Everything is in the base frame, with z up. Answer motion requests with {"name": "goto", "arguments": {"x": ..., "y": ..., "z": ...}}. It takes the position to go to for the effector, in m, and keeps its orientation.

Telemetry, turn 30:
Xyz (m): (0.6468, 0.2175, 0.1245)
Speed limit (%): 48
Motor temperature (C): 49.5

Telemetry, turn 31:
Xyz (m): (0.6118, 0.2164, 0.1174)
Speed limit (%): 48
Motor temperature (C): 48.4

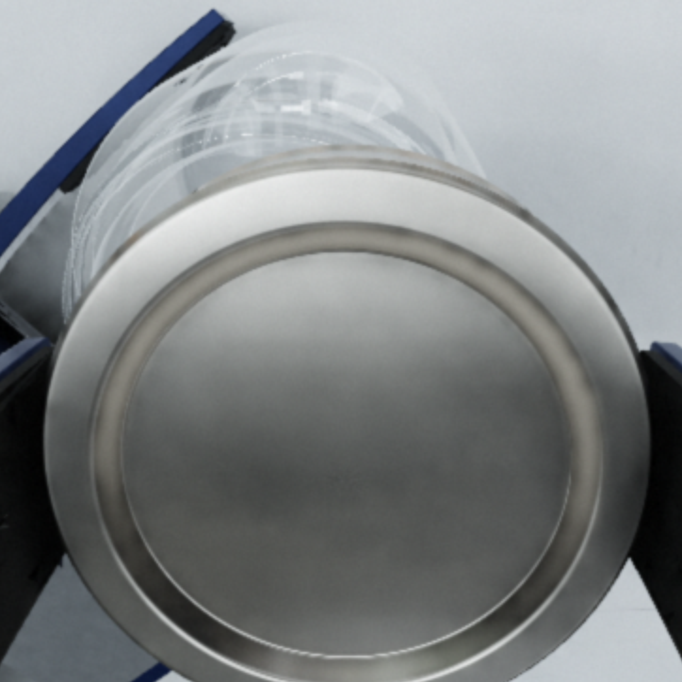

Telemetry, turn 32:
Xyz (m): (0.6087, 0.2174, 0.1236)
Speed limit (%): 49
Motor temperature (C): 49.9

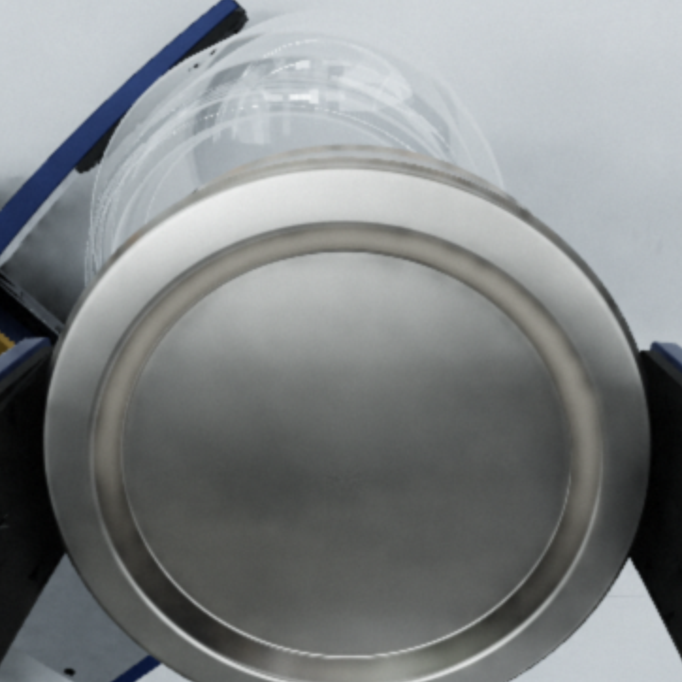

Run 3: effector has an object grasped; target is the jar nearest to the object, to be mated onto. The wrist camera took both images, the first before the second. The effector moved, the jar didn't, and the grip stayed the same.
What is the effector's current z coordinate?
0.1236

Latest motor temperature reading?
49.9 C
